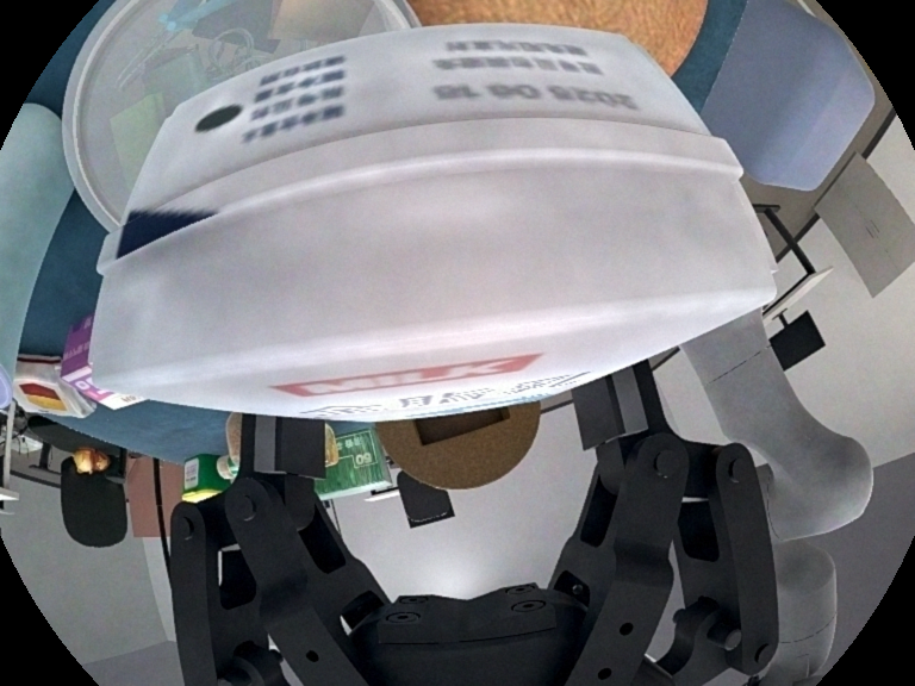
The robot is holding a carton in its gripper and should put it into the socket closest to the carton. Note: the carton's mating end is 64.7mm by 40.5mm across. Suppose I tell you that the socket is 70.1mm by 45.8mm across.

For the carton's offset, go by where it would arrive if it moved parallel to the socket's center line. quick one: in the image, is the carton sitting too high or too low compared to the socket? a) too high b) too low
b
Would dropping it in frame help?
No
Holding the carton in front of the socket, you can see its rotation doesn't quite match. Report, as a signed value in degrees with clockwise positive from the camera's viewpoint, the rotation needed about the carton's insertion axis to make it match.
-11 degrees
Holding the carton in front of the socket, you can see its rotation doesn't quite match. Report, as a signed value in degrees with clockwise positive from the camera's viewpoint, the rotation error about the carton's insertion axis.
+11 degrees
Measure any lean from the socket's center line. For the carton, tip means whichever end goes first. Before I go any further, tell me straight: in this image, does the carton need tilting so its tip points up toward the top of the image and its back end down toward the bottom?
No
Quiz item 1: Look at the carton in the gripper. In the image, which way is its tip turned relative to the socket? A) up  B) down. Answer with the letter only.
A
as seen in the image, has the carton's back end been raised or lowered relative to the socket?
it's been lowered.
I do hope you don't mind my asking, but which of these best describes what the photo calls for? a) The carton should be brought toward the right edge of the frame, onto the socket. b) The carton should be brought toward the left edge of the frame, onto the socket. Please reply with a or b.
a
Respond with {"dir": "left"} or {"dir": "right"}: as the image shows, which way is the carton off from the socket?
{"dir": "left"}
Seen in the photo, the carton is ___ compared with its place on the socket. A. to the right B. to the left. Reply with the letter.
B
